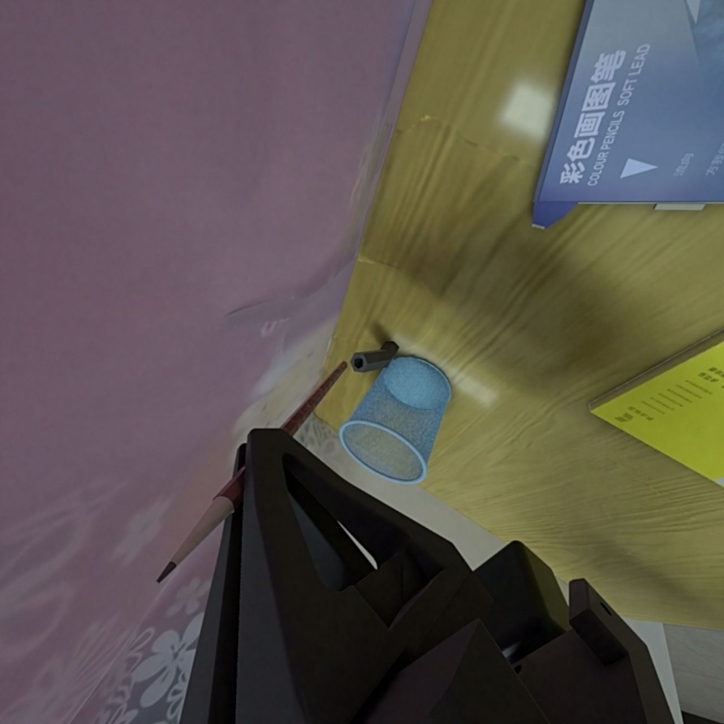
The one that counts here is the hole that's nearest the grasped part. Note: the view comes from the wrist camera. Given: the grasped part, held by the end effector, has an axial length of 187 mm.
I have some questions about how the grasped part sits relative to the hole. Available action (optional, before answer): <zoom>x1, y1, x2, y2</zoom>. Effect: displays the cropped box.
<zoom>290, 310, 390, 410</zoom>
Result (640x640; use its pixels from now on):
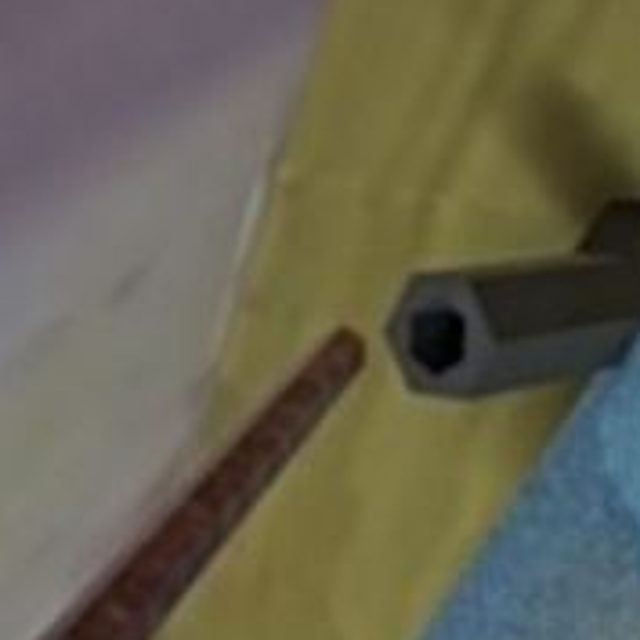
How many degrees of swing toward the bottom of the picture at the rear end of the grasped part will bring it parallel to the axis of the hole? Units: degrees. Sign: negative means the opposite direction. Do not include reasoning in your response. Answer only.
-12
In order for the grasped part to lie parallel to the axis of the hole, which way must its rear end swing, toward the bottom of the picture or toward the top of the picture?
Up
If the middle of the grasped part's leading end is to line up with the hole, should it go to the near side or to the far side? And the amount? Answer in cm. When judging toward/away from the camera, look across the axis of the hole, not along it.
Far side, 0.23 cm
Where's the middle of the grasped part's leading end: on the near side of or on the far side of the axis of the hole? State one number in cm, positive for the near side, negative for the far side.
0.23
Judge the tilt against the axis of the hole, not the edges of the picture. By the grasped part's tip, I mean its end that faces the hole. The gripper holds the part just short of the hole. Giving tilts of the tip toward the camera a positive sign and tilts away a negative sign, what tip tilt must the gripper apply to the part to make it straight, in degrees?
+26°
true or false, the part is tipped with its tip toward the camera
false
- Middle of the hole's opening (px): (437,337)
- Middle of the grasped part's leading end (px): (343,350)
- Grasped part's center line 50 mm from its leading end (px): (245,464)
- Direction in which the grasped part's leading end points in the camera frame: [0.15, -0.24, 0.96]
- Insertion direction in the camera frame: [0.59, -0.10, 0.80]
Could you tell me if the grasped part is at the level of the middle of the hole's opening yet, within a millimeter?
No
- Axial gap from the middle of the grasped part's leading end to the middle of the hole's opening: 2.39 cm
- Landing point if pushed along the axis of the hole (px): (449,332)
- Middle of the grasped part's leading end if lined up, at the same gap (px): (331,355)
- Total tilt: 28 deg
